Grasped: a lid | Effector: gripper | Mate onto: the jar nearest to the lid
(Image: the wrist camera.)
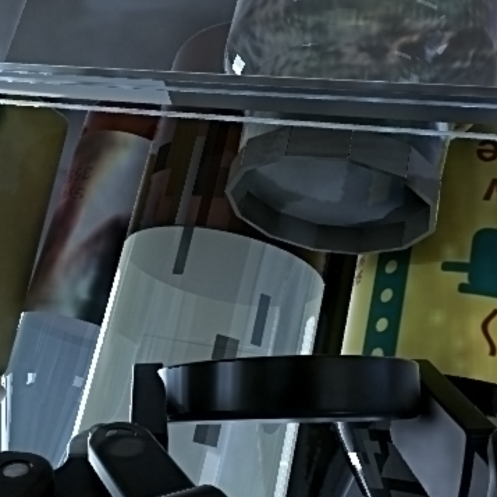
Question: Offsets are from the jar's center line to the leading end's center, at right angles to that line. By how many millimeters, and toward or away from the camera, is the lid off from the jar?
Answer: 3 mm toward the camera.
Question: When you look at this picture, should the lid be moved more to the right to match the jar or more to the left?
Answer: right
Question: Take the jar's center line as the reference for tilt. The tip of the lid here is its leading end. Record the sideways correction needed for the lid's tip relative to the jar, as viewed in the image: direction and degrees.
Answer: Right, 14°
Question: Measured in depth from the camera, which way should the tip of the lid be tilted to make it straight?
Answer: Away from the camera
